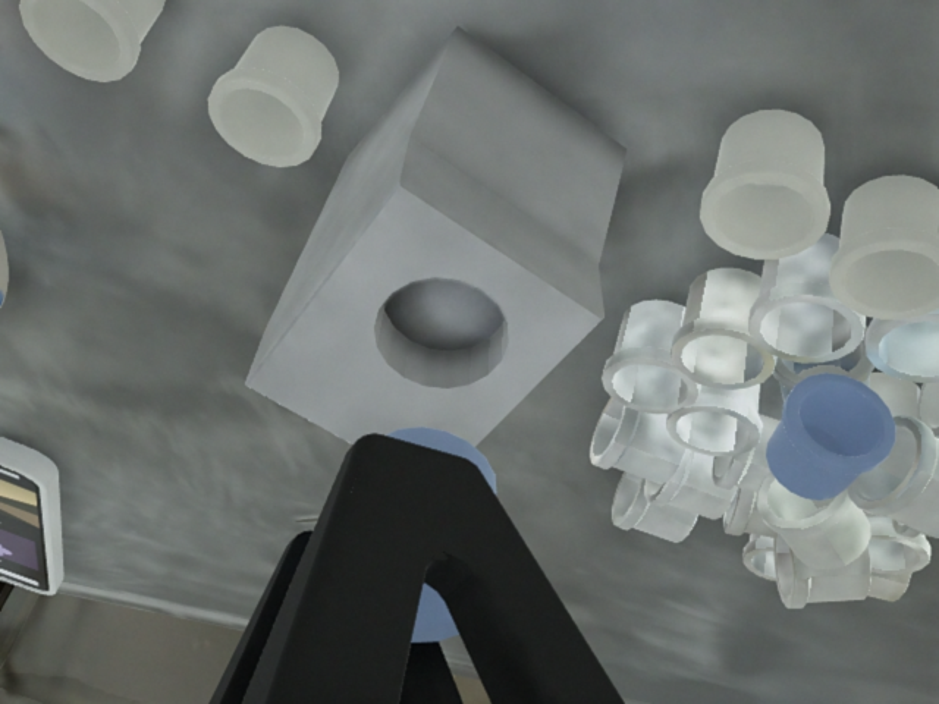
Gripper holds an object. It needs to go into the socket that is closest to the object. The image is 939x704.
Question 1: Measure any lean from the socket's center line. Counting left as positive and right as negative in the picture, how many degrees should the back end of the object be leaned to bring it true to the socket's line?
-6°
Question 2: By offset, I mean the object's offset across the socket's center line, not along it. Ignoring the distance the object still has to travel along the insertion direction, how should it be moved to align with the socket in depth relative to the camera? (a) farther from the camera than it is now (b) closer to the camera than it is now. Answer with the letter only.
a
